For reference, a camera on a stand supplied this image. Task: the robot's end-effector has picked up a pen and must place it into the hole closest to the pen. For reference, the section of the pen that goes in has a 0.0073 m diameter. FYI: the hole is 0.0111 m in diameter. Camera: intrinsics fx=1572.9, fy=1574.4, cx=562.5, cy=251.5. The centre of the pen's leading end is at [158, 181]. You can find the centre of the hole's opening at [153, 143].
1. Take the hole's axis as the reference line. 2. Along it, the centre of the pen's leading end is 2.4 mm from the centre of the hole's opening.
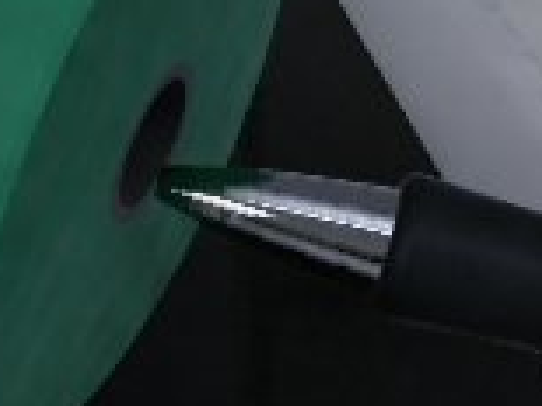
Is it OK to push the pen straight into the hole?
No. Swing the pen's rear end 8 deg toward the bottom of the picture and 10 deg toward the viewer, pivoting on its leading end. Shift the pen 3 mm toward the top of the picture and 3 mm away from the viewer. Then guide it straight in.

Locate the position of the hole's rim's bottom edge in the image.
[125, 208]

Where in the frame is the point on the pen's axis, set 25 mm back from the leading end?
[473, 264]

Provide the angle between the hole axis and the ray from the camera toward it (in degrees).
75 deg

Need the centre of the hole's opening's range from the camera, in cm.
12.8 cm

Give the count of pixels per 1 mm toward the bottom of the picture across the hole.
12.8

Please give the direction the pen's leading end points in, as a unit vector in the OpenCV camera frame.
[-0.95, -0.25, -0.18]

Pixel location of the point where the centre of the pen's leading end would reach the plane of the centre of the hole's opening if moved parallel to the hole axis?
[129, 169]

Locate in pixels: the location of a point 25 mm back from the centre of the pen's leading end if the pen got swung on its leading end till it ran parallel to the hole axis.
[460, 308]
